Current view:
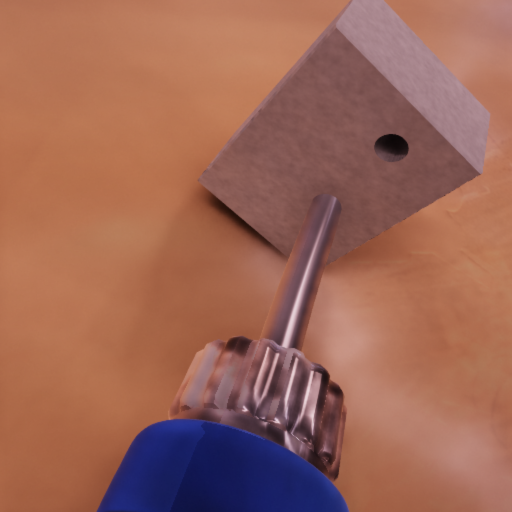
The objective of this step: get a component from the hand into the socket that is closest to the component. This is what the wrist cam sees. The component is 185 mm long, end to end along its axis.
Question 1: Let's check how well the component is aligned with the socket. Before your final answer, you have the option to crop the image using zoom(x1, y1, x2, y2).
zoom(220, 120, 410, 310)
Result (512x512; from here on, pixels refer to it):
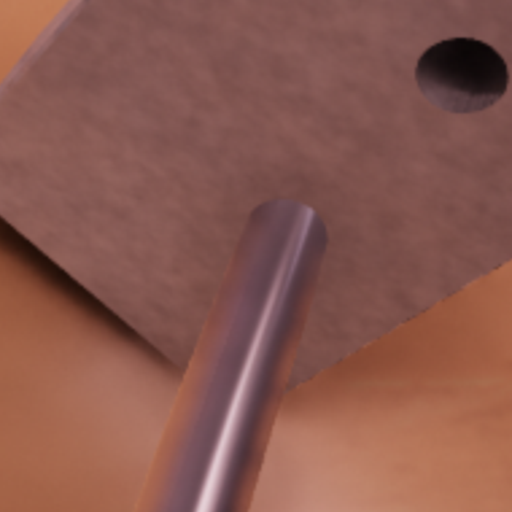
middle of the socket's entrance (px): (461, 76)
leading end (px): (286, 233)
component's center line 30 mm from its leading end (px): (216, 459)
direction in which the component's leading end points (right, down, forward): [0.28, -0.65, 0.70]
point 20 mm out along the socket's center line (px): (419, 190)

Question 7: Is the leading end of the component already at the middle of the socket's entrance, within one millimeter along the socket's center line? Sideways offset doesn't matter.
no
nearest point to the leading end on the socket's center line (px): (402, 235)
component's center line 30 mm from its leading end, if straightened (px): (178, 464)

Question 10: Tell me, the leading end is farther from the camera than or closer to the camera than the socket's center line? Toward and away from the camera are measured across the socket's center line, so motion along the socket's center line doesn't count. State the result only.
farther

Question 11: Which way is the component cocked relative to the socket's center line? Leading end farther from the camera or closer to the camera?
farther

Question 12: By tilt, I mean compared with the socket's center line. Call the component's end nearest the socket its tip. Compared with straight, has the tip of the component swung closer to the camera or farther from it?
farther
